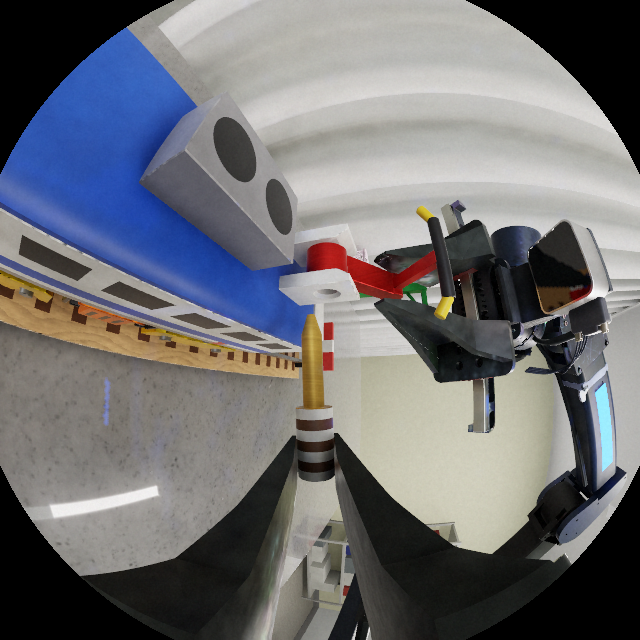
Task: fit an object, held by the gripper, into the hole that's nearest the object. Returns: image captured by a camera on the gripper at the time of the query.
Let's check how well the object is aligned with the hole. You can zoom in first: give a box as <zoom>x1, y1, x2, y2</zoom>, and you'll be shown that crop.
<zoom>230, 260, 360, 390</zoom>
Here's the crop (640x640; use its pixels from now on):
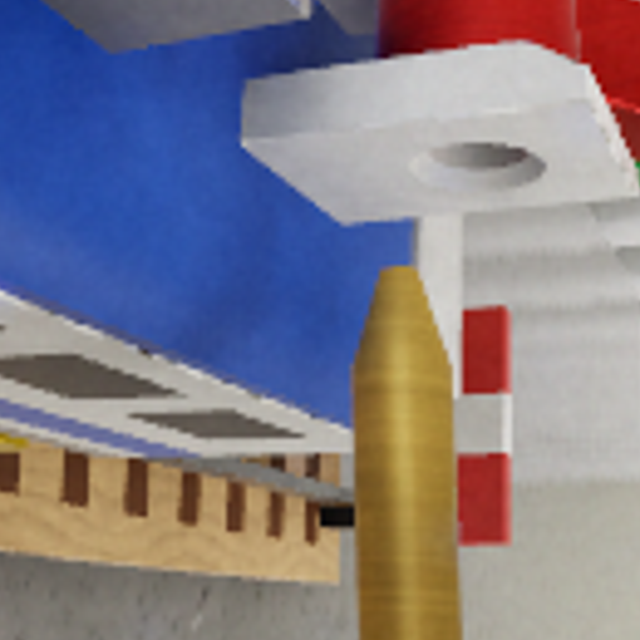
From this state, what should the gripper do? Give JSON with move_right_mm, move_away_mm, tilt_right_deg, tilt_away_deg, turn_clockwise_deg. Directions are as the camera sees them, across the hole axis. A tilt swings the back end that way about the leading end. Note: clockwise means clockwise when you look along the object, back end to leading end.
{"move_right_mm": 6.3, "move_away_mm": 2.9, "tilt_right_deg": -4, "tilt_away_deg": 0, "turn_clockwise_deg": 0}
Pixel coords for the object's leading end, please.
(399, 271)
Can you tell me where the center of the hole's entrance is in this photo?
(479, 166)
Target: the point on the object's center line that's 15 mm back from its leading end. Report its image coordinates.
(404, 458)
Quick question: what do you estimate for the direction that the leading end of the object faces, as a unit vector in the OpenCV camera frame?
[-0.04, -0.97, 0.25]
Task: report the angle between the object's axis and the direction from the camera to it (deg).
75
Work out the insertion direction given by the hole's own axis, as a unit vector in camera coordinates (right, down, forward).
[0.03, -0.97, 0.25]
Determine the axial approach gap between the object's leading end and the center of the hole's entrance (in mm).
10.3
